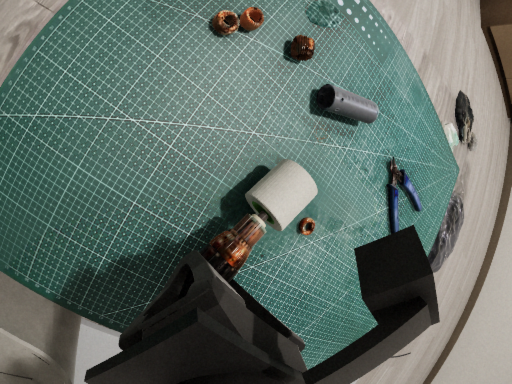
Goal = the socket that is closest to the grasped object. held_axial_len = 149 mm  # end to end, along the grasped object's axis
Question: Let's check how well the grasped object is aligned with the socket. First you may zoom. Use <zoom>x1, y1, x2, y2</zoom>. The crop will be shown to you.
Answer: <zoom>190, 180, 300, 290</zoom>
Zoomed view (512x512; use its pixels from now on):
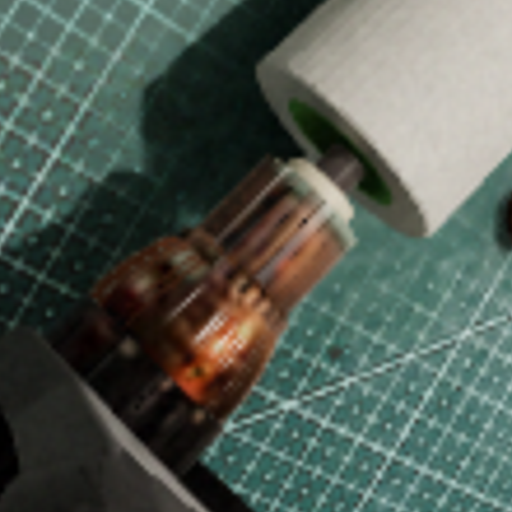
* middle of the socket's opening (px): (339, 153)
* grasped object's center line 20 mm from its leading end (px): (260, 249)
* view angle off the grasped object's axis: 78°
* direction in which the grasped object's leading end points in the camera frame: [0.69, -0.68, 0.24]
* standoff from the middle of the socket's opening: 1.5 mm
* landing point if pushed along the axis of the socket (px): (357, 151)
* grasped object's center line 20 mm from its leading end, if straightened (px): (258, 247)
